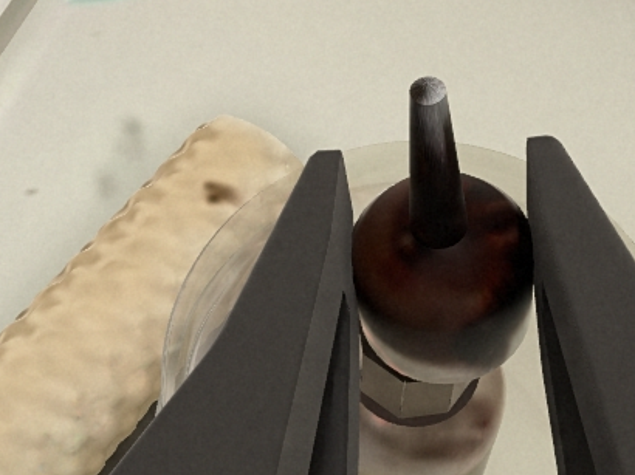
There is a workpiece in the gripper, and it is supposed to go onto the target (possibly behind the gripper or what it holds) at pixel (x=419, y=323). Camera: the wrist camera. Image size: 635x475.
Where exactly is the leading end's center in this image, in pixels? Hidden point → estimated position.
(445,307)

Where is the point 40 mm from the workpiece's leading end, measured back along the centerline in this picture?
(428,105)

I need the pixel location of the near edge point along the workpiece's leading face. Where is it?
(434,389)

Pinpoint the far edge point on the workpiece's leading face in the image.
(456,233)

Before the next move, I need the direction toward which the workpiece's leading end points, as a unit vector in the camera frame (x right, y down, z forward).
[0.07, 0.63, 0.77]

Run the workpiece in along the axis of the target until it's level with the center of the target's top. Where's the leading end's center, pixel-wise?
(442,324)

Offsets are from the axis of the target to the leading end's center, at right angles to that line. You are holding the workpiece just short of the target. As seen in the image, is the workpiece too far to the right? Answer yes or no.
Yes

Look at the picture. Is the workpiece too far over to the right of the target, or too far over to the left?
right

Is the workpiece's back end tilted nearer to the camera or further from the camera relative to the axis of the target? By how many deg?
Nearer, 2°

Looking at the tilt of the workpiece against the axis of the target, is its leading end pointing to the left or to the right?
Right

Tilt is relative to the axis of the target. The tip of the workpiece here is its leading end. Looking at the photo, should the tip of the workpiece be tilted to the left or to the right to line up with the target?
To the left.

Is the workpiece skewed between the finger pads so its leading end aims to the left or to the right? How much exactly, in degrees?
0°

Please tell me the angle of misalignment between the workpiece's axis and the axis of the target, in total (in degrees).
7°
